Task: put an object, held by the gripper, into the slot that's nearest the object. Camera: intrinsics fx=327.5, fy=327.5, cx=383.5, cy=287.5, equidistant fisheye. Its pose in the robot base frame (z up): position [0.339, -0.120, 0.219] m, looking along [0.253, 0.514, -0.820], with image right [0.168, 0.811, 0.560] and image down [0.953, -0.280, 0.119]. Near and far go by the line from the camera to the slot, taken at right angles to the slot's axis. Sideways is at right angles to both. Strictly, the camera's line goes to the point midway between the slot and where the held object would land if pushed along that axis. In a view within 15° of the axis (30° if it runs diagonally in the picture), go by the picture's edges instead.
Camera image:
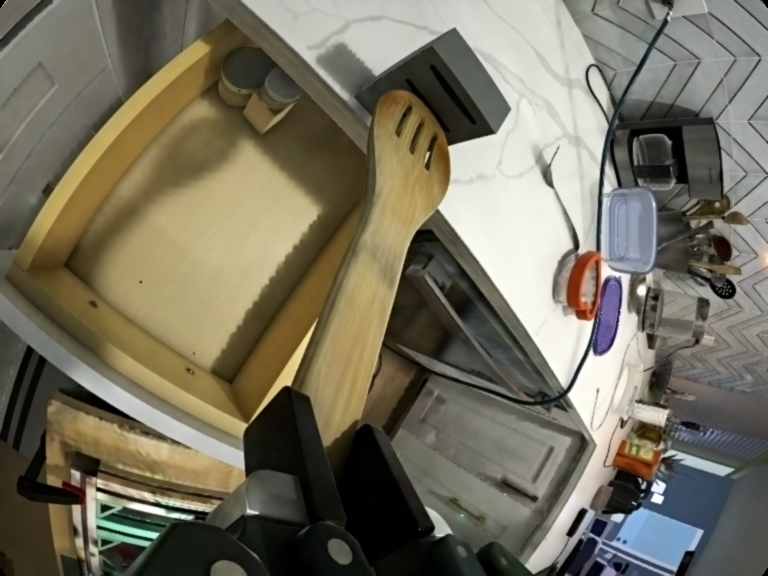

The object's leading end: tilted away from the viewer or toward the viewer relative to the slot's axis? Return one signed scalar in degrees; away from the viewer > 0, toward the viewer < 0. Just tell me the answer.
+23
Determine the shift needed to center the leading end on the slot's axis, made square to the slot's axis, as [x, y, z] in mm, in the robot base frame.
[-1.2, -0.9, 0.1]
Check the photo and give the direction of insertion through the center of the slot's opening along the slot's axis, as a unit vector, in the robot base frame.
[-0.62, 0.78, 0.00]
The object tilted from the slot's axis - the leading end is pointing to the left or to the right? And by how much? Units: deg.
8° left
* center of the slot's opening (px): (427, 106)
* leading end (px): (427, 109)
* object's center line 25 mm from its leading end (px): (421, 125)
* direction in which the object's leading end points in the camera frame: [0.24, -0.80, 0.54]
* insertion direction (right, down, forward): [0.53, -0.81, 0.24]
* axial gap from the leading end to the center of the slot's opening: 1.5 mm
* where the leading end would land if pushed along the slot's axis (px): (428, 108)
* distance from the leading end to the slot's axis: 1.5 mm
